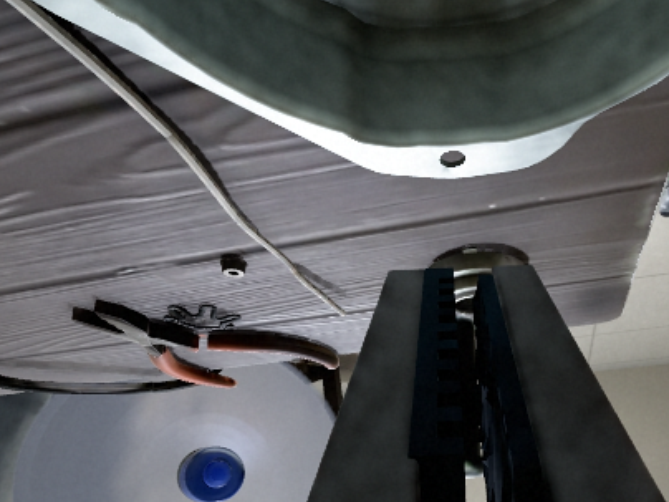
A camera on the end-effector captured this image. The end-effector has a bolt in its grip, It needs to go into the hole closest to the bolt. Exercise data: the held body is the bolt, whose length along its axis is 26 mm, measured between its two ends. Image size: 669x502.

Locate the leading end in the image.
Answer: (461, 318)

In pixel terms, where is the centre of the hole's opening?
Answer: (452, 159)

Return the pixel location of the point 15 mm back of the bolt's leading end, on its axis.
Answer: (465, 406)

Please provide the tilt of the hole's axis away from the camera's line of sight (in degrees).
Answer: 54°

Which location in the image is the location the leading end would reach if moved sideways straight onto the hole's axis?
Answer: (463, 318)

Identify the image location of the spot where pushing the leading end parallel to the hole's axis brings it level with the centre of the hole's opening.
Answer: (450, 158)

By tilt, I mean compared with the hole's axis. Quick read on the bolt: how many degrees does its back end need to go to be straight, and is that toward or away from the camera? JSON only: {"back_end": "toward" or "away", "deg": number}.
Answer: {"back_end": "away", "deg": 3}

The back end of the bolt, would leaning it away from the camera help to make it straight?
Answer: Yes

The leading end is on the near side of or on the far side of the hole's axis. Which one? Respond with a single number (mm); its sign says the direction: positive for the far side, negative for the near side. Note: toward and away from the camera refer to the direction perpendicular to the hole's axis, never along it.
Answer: 0

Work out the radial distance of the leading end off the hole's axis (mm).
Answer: 0 mm
